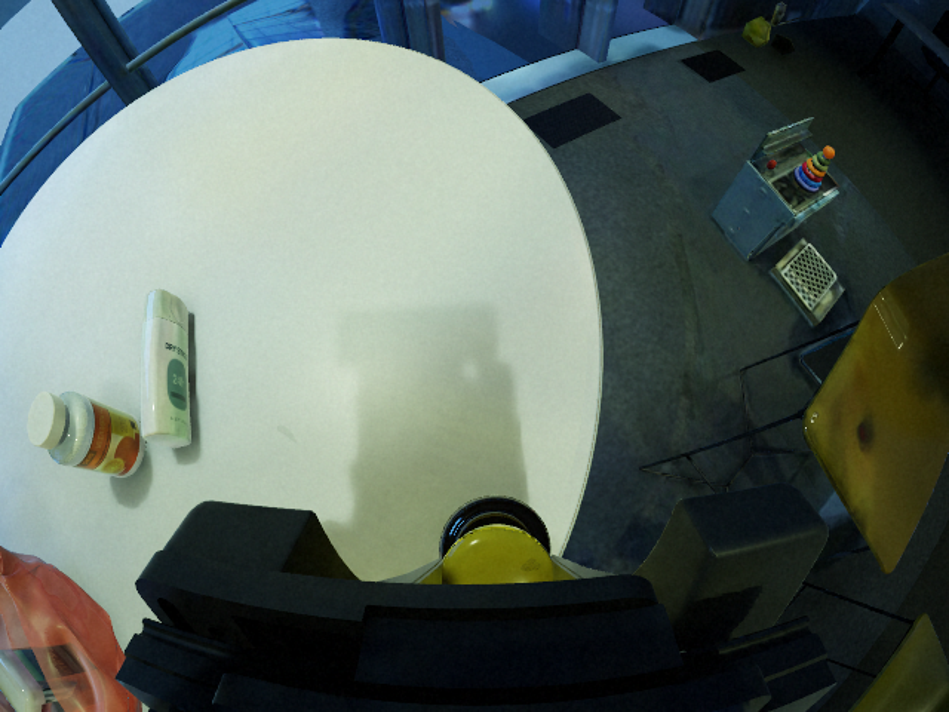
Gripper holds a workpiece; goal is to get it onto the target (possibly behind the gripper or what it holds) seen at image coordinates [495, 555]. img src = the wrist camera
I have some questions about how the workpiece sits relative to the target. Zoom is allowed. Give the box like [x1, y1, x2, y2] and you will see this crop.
[370, 450, 590, 670]
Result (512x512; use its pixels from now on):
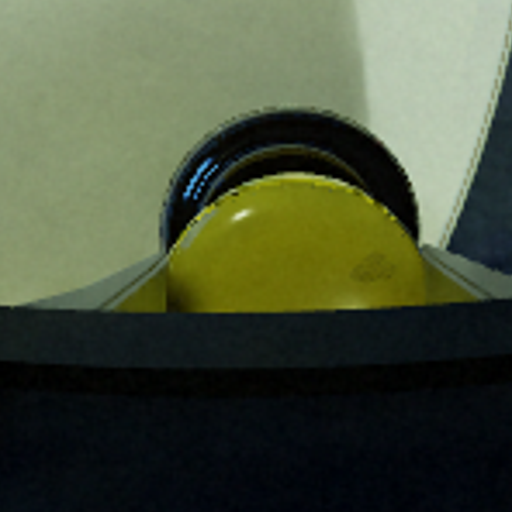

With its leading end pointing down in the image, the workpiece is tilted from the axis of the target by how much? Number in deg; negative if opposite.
-4

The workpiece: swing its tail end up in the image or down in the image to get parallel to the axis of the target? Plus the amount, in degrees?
up, 4°

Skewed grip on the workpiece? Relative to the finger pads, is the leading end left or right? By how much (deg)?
0°

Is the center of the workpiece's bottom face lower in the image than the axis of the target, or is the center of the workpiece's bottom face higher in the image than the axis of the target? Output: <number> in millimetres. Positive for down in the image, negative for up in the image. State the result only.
7.2

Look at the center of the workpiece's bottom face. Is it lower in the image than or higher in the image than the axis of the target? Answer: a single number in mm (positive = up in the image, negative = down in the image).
-7.2
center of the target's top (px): (290, 245)
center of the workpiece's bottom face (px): (295, 293)
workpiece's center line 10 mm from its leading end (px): (295, 307)
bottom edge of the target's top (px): (290, 336)
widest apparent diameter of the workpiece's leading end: 252 px
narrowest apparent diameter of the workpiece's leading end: 233 px
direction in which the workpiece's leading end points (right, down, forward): [0.04, 0.28, 0.96]
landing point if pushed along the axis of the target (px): (294, 286)
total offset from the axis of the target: 7.2 mm
